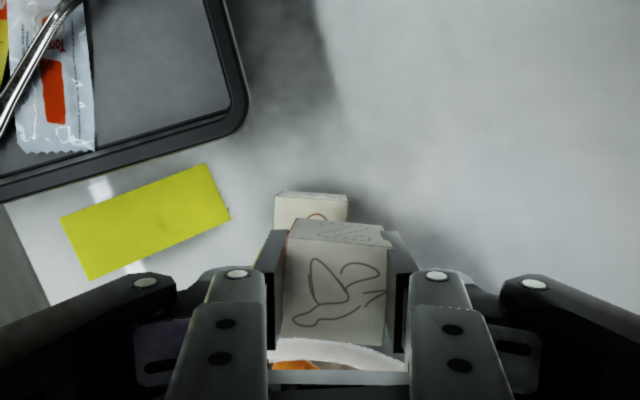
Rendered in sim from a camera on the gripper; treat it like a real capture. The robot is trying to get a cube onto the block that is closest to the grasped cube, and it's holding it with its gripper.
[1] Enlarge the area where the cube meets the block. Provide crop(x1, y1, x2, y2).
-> crop(220, 150, 420, 350)
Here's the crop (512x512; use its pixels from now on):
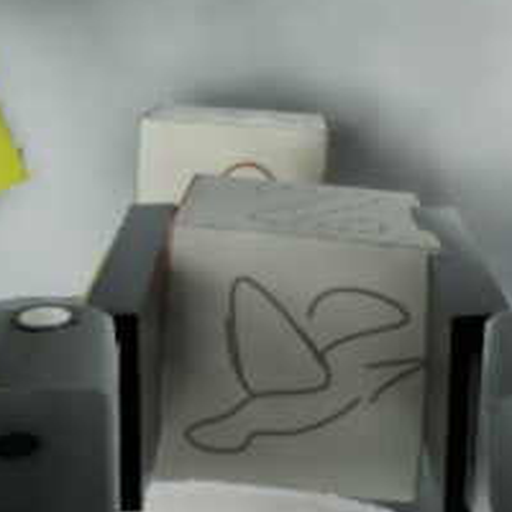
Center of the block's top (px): (228, 216)
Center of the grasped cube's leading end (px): (296, 287)
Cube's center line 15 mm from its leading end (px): (296, 322)
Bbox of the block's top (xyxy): [126, 116, 332, 315]
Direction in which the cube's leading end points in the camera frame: [0.04, -0.14, 0.99]

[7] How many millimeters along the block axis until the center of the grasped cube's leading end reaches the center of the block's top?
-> Can't tell exactly when looking along the axis: roughly 11 to 29 mm. A side view would help.
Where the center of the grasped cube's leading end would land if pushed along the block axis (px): (296, 252)

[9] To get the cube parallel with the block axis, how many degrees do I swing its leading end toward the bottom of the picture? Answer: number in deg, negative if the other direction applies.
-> 3

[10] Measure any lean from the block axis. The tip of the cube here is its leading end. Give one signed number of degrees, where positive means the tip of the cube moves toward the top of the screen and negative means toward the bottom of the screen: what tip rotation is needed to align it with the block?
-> -3

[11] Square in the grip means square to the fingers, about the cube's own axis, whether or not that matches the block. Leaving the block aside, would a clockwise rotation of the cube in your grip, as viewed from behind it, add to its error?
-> Yes

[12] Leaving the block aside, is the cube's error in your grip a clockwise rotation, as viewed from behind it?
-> Yes

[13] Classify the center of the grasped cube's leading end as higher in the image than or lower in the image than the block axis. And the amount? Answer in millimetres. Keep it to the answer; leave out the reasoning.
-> 5.7 mm lower

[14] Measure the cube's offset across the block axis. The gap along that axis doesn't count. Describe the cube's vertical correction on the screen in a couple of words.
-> Move it up

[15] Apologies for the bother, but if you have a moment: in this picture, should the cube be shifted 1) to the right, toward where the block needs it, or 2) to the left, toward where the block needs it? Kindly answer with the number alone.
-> 2

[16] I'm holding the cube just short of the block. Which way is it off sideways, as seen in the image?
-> Right.
